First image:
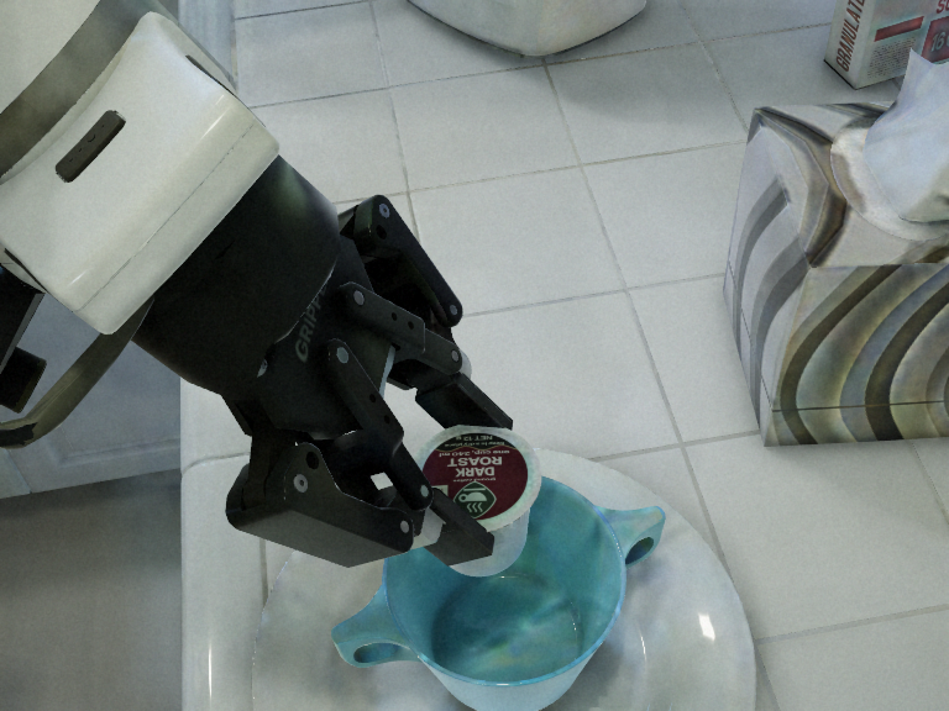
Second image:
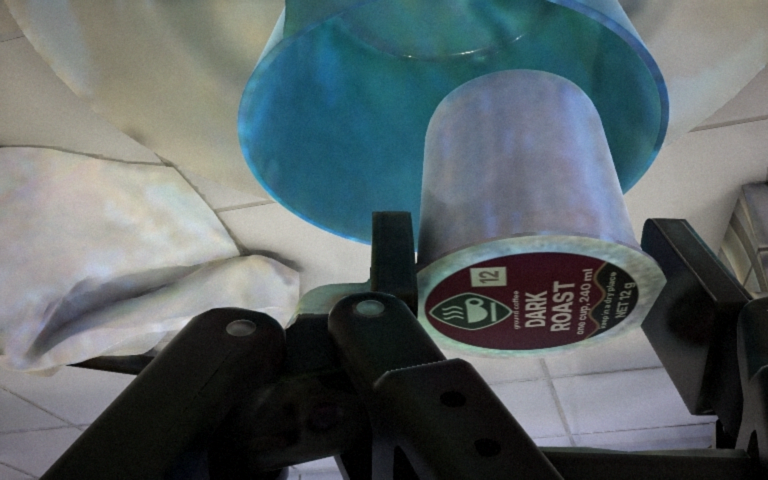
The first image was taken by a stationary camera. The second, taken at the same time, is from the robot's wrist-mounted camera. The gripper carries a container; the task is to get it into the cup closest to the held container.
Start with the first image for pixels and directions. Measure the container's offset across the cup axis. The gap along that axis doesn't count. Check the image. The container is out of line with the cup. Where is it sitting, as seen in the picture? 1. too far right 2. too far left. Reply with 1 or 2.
2
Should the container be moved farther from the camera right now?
No
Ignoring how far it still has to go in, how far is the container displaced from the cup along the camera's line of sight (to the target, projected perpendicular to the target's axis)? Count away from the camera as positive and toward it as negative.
+14 mm
